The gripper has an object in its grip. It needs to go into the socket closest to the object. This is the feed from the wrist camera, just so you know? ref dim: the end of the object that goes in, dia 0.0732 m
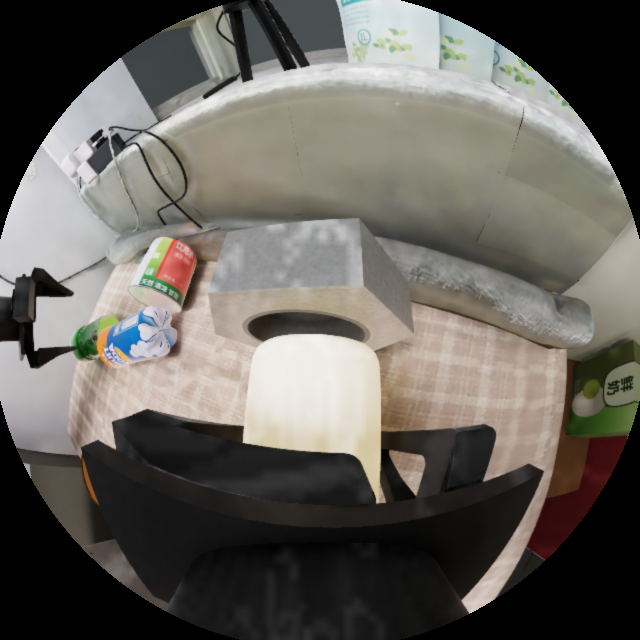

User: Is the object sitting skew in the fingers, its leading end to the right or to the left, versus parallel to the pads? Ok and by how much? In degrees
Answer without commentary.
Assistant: left, 2°
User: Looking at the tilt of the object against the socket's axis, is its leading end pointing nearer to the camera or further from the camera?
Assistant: further
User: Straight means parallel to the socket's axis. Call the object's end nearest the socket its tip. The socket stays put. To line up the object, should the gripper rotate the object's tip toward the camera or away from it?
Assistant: Rotate the tip 2° toward the camera.
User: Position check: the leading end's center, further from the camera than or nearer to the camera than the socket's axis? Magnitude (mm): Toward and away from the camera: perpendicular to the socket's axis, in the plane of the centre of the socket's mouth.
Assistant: nearer, 15.7 mm
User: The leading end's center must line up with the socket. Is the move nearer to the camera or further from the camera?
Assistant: further
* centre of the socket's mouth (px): [305, 336]
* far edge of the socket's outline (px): [306, 350]
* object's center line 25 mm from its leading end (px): [314, 394]
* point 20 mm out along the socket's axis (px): [303, 365]
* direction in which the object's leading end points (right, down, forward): [0.04, -0.91, 0.41]
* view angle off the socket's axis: 72°
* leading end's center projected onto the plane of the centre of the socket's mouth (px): [317, 329]
